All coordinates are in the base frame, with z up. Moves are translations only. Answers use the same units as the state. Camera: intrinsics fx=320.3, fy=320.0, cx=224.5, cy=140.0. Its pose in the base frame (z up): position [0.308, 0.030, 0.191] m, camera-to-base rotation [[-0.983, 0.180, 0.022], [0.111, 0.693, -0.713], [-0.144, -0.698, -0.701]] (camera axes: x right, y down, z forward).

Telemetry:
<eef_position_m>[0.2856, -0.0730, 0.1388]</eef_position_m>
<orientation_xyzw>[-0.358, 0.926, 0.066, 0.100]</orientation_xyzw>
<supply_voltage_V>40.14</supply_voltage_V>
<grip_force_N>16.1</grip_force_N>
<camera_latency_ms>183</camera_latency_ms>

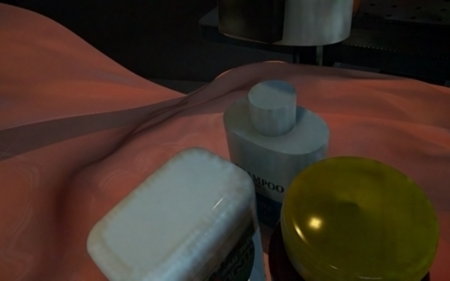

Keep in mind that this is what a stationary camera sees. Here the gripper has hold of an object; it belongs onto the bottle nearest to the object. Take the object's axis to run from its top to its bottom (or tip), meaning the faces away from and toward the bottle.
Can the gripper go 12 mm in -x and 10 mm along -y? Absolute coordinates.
[0.2736, -0.0830, 0.1388]

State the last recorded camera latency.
183 ms

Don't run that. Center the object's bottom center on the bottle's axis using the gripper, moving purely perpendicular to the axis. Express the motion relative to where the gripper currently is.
[0.0053, 0.0054, 0.0000]
